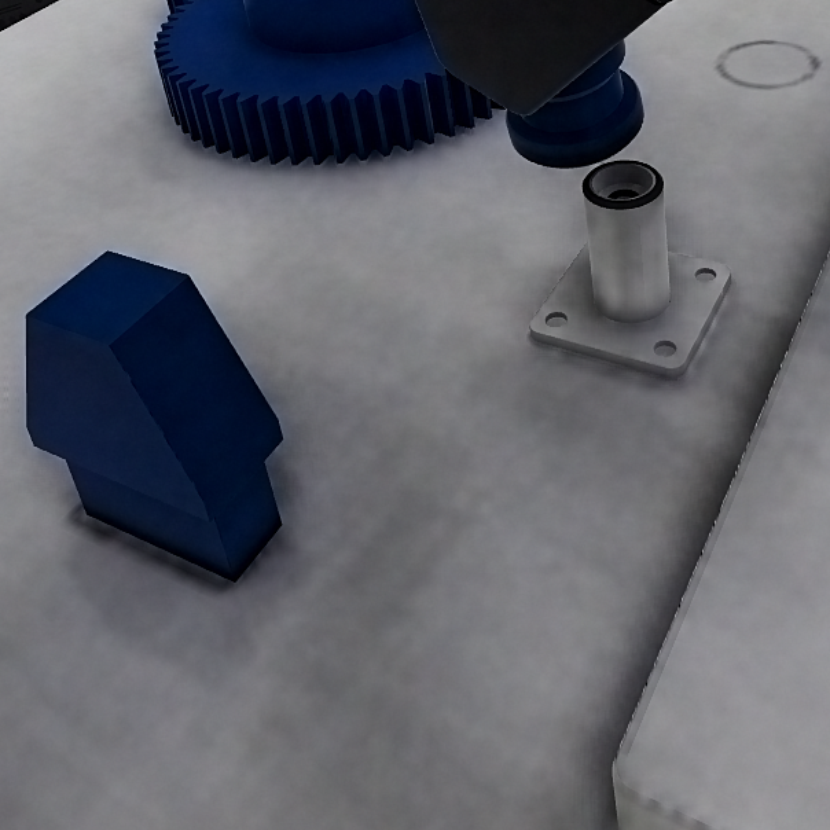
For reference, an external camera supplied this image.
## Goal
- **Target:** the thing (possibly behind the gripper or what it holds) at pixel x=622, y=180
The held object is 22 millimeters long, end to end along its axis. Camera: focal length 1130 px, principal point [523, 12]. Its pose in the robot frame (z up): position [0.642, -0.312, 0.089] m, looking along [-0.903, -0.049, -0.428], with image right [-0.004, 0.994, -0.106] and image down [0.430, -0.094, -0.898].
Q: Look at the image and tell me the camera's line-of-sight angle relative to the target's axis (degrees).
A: 56°
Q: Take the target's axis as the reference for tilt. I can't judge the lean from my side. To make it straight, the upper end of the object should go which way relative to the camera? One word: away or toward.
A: away
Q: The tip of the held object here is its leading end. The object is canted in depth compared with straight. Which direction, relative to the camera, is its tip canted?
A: Away from the camera
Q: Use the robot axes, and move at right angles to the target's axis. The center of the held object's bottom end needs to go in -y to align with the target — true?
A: no
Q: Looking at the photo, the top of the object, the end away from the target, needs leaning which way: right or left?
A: right
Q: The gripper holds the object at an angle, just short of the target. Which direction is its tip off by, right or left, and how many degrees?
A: Right, 6 degrees
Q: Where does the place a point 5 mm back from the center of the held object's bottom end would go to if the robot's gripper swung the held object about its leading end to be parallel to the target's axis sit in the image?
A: [573, 85]
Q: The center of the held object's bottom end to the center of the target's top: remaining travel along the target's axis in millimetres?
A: 2.7 mm
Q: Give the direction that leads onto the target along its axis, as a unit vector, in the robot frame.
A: [0.00, 0.00, -1.00]
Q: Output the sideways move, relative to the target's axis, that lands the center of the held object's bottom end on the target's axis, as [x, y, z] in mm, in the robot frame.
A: [7.3, 4.2, 0.0]
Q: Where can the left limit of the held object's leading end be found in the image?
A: [510, 136]
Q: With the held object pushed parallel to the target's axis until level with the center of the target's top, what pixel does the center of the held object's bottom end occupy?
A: [579, 146]
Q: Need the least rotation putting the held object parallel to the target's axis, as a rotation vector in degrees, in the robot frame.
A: [-6, -7, 0]
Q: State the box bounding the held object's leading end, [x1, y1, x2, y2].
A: [510, 83, 644, 171]
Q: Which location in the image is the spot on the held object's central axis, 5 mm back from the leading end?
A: [568, 89]
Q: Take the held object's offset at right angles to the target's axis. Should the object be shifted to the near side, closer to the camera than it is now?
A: Yes
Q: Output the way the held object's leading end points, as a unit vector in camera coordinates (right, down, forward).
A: [0.21, 0.82, 0.53]
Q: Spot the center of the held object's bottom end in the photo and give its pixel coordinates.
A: [577, 125]
